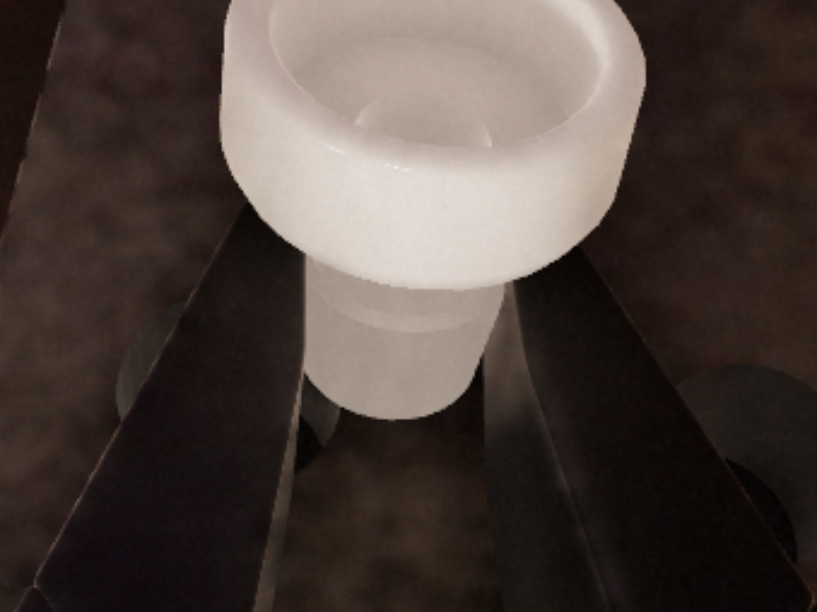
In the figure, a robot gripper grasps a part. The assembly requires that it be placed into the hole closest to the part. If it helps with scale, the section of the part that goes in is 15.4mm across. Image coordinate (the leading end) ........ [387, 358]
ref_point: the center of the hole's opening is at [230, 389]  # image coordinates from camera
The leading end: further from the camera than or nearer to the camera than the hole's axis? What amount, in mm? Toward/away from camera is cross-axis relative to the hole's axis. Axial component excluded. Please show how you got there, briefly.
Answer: Leading end at [387, 358], hole at [230, 389]
Gap along the axis ≈ 10.5 mm
Pushed straight in, it lands at [374, 421]
Its miss has a component of 17.2 px nearer to the camera
Scale that way ≈ 12.32 px/mm
Offset = 17.2 / 12.32 = 1.4 mm
Answer: nearer, 1.4 mm

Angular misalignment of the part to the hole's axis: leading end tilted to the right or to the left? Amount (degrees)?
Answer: 0°

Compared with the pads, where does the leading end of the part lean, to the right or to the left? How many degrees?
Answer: left, 1°

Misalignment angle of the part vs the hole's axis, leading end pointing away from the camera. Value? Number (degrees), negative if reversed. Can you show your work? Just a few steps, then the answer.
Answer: Leading end at [387, 358]
20 mm back along its center line: [422, 139]
If it were straight, that would be at [417, 207]
The difference has a component of 74.8 px further from the camera
At about 13.96 px/mm, that's 74.8 / 13.96 = 5.4 mm
Its rear end leans asin(5.4 / 20) = 16° that way, so its leading end points nearer to the camera
Answer: -16

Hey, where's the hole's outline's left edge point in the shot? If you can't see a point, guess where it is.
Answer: [117, 377]

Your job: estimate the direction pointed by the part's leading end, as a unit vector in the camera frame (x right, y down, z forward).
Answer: [-0.14, 0.72, 0.68]

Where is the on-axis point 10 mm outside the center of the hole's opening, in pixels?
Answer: [232, 326]
